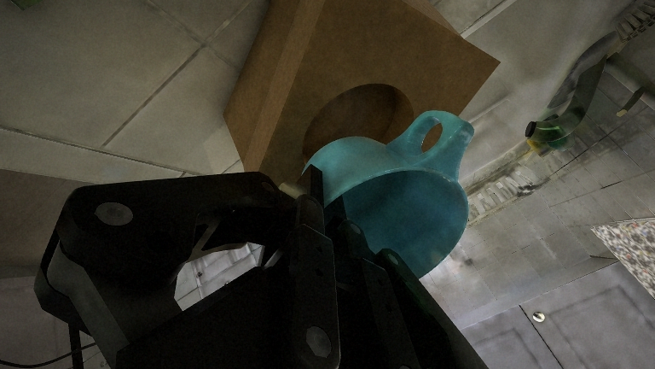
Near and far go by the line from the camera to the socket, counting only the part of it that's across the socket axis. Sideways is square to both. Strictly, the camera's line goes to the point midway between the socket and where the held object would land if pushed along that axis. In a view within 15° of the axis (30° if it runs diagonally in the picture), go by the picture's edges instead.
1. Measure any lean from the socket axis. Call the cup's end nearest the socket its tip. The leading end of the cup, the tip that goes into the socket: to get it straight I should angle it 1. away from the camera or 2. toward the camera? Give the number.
2
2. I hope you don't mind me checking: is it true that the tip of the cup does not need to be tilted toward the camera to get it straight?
No
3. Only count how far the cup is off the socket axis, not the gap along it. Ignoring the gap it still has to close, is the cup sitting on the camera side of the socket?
No
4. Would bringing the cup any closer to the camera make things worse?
No
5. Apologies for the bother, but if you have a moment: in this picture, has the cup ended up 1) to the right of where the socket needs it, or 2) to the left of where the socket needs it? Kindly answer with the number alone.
2
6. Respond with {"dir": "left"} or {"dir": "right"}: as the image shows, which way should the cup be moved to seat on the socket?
{"dir": "right"}
